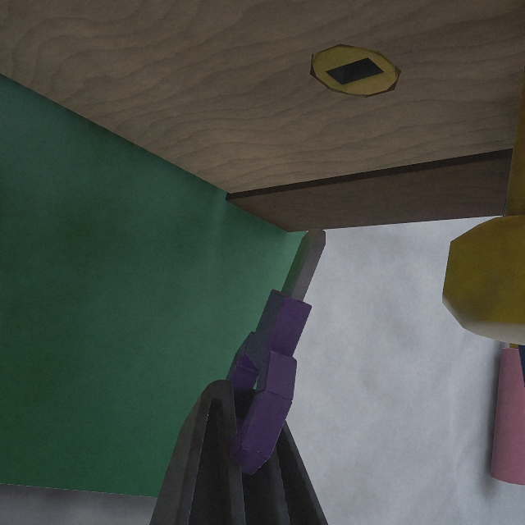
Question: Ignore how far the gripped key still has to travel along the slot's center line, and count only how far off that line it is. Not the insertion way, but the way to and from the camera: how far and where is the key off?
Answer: 4.8 mm too far from the camera
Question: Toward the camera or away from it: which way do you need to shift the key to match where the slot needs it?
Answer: Toward
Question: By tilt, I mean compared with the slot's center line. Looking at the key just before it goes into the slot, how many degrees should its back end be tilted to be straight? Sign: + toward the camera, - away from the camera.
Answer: +11°
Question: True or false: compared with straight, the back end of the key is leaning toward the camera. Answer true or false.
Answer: false
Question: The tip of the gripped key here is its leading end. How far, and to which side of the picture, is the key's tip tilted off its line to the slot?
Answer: 9° to the right
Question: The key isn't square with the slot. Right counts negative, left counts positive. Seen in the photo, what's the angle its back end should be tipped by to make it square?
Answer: -9°
